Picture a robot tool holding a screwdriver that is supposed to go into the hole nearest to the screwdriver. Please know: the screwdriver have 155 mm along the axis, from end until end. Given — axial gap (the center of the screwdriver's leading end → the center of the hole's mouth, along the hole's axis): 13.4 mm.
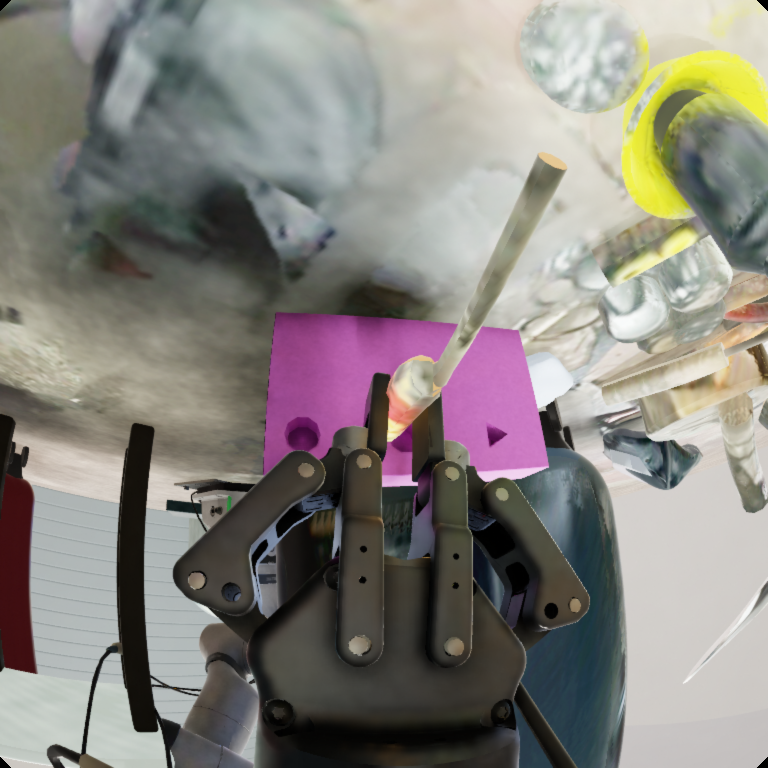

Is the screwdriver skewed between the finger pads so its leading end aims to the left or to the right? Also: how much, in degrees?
right, 1.1°

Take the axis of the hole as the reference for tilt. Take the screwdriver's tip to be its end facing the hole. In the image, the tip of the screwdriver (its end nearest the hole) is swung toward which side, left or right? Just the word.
right

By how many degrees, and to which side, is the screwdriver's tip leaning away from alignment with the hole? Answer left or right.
1.8 degrees, right

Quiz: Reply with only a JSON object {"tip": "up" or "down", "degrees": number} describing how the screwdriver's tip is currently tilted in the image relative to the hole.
{"tip": "up", "degrees": 3.7}

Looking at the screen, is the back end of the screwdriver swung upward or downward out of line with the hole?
downward

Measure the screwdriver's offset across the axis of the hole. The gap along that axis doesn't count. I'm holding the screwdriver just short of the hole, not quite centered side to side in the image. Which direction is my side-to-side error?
Leftward.

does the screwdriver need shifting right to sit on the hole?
yes

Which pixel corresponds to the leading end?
[385, 425]

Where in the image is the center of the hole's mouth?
[405, 435]

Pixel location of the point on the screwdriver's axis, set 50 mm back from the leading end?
[406, 391]

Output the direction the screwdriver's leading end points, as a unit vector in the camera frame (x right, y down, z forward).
[-0.16, 0.37, 0.91]

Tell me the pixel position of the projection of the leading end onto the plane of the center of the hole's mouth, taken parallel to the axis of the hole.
[380, 433]

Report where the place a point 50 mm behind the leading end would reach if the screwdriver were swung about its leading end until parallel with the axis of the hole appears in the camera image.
[410, 384]
